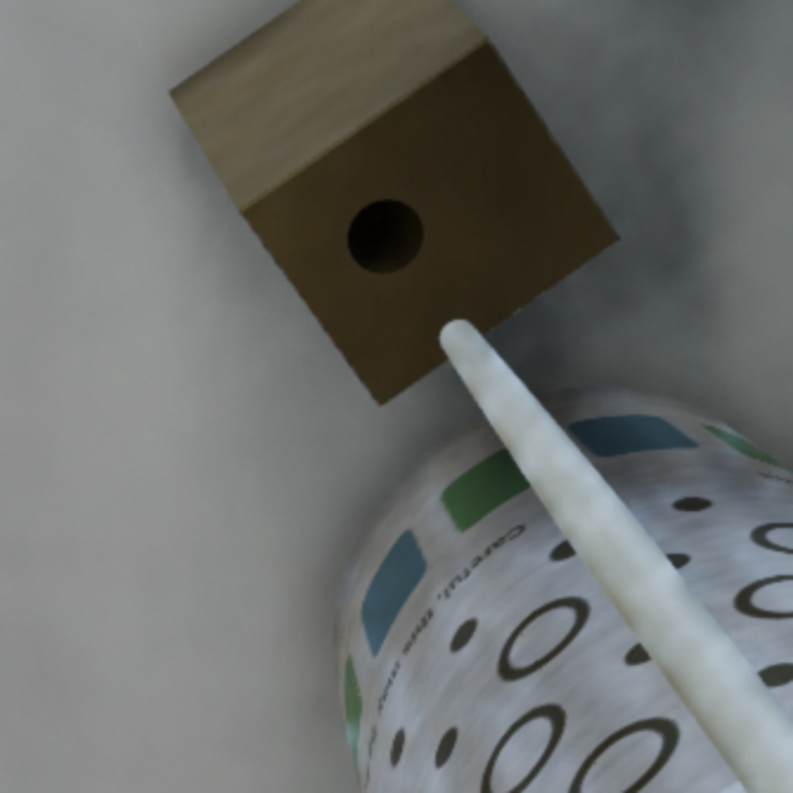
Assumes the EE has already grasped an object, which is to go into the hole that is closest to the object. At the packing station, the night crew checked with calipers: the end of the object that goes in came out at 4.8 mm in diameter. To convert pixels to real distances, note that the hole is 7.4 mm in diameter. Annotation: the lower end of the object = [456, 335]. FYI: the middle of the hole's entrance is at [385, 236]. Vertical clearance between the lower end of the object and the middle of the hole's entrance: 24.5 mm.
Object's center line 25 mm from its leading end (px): [534, 440]
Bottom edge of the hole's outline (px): [386, 273]
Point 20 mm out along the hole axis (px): [435, 306]
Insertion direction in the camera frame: [-0.27, -0.29, 0.92]
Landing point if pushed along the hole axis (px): [394, 248]
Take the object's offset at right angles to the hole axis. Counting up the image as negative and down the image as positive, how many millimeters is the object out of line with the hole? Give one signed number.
+1.3 mm
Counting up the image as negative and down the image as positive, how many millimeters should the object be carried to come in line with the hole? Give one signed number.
-1.3 mm
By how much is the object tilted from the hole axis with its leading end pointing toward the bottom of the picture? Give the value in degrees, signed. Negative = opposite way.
0
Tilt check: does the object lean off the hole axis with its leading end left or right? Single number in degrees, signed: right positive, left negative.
0
